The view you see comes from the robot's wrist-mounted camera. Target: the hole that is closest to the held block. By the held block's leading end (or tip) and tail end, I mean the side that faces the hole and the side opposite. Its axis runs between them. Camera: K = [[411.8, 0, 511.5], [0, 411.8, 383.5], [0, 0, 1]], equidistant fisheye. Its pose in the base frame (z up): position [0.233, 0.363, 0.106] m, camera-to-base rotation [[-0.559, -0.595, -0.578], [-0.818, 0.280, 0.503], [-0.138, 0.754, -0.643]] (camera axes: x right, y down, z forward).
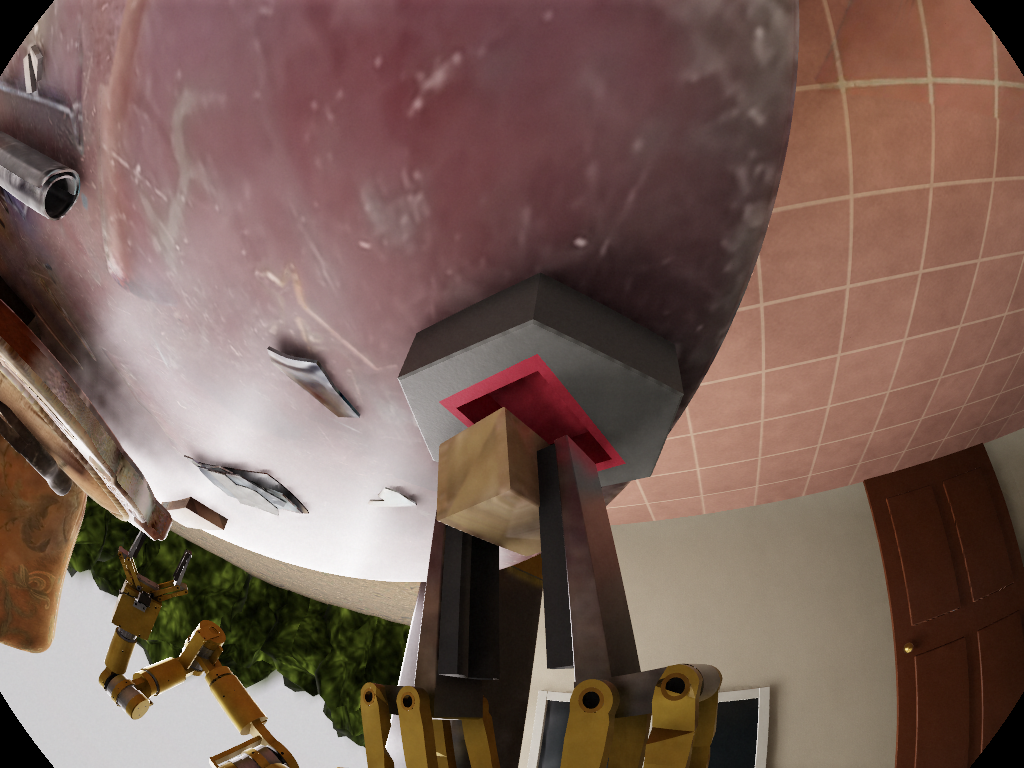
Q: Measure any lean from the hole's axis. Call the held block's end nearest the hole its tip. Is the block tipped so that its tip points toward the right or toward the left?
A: Its tip points toward the left.

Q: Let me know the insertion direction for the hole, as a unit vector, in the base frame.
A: [0.00, 0.00, -1.00]

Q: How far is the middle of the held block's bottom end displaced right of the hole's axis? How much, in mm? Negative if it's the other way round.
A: -7.8

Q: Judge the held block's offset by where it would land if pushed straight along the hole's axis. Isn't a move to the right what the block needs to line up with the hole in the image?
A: Yes

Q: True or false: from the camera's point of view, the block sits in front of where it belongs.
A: False

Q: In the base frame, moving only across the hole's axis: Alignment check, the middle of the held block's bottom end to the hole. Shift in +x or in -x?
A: -x

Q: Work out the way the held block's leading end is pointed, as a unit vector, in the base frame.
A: [0.10, 0.17, -0.98]

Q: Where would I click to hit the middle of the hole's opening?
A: (538, 435)

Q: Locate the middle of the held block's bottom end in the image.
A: (513, 457)

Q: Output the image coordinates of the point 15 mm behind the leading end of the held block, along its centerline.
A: (516, 494)

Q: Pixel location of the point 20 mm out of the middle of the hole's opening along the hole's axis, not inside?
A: (532, 484)

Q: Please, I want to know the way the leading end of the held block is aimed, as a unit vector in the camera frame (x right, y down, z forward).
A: [-0.06, -0.75, 0.66]

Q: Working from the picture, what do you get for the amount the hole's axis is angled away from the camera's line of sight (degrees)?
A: 56.6

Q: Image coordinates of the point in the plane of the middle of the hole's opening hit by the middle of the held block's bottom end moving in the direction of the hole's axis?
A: (516, 439)
